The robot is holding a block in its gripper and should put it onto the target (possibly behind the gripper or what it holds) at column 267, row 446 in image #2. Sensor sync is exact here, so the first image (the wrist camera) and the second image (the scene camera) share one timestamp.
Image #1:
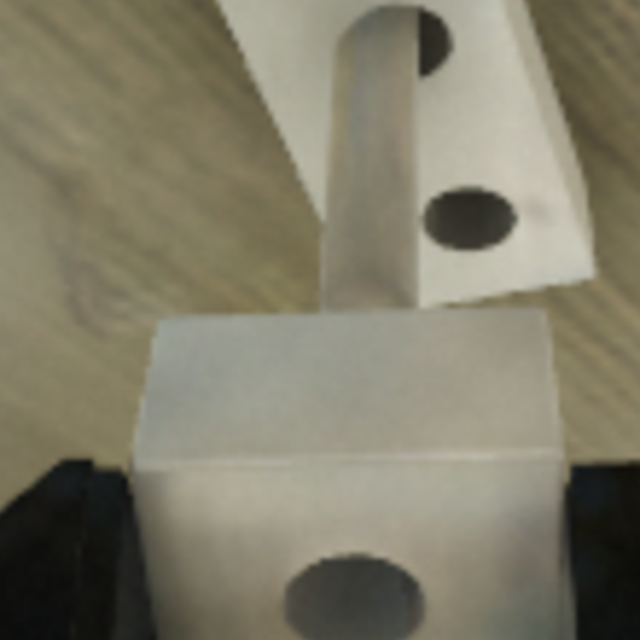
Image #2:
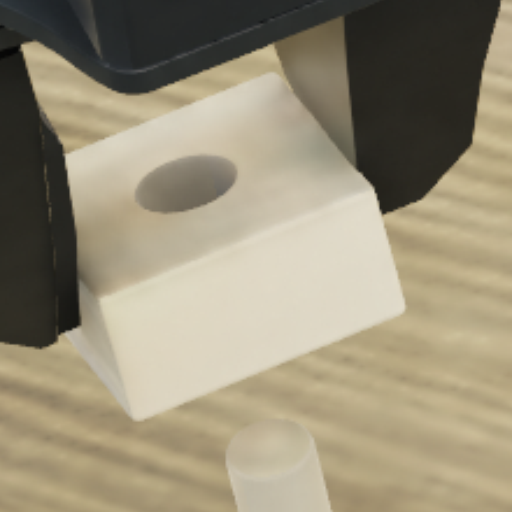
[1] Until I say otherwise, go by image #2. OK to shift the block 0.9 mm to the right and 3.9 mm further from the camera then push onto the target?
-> Not yet. That move goes the wrong way. Tilt the block's tail end 10.5° nearer to the camera, pivoting on its leading end. Shift the block 0.9 mm to the right and 3.9 mm nearer to the camera. Then guide it straight on.
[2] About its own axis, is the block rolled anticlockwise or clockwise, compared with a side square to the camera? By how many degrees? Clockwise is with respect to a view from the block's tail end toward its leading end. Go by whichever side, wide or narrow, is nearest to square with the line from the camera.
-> anticlockwise, 12.2°
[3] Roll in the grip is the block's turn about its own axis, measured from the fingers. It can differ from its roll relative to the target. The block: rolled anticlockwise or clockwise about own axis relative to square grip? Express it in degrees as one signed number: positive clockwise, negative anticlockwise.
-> -0.9
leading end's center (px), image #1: [360, 445]
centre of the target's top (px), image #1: [367, 309]
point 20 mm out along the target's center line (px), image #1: [361, 516]
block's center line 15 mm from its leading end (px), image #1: [356, 607]
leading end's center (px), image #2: [223, 307]
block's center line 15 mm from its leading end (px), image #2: [187, 182]
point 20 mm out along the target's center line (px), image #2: [231, 302]
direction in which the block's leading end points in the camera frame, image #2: [0.22, 0.83, 0.51]
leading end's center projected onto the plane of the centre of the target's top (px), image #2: [252, 423]
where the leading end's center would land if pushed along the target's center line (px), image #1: [365, 282]
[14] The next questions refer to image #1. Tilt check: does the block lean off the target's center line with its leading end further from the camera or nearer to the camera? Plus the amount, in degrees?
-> further, 10.6°
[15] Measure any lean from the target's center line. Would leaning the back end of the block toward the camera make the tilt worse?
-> Yes
